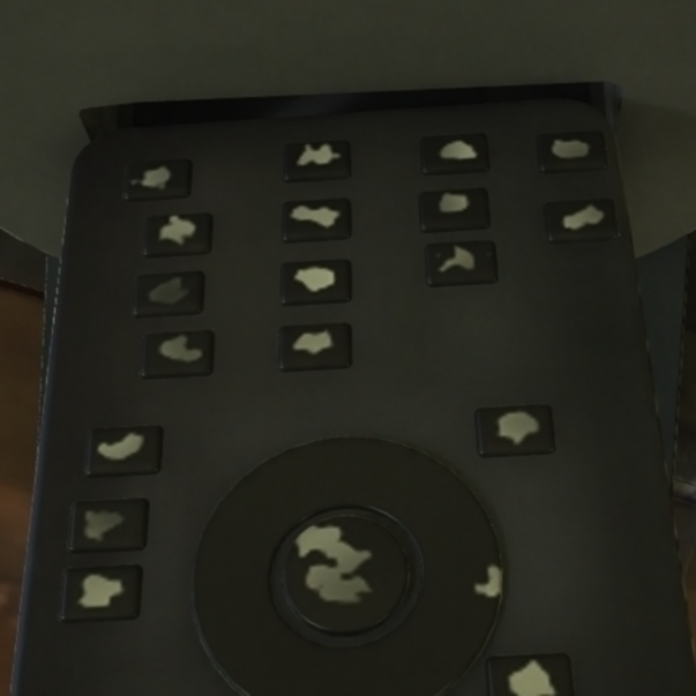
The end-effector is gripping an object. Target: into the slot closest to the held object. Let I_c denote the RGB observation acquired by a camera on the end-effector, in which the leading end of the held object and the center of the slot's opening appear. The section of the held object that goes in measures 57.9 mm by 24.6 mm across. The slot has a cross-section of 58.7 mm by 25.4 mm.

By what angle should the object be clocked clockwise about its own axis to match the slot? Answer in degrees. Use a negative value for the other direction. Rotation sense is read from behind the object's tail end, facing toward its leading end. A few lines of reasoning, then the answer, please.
Across its leading end, its midline runs from (112, 190) to (588, 158)
Matched to the slot, that would run from (111, 188) to (587, 160)
So it's rolled about 1° counterclockwise
=> 1
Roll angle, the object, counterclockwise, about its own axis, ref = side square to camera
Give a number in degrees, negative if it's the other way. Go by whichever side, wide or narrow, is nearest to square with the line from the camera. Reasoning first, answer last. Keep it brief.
Across its leading end, its midline runs from (112, 190) to (588, 158)
Square to the camera, that would run from (109, 179) to (586, 170)
So it's rolled about 4° counterclockwise
=> 4
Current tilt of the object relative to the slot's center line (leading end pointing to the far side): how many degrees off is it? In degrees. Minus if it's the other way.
12
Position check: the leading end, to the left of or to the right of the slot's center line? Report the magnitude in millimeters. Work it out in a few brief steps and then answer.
Leading end at (348, 174), slot at (354, 149)
Gap along the axis ≈ 3.4 mm
Pushed straight in, it lands at (347, 148)
Its miss has a component of 7.2 px left
Scale that way ≈ 8.82 px/mm
Offset = 7.2 / 8.82 = 0.8 mm
=> 0.8 mm left
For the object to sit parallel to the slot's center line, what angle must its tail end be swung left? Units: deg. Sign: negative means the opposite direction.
0
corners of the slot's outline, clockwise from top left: (74, 104), (625, 80), (607, 188), (121, 208)
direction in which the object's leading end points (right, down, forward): [-0.01, -0.80, 0.60]
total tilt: 12°
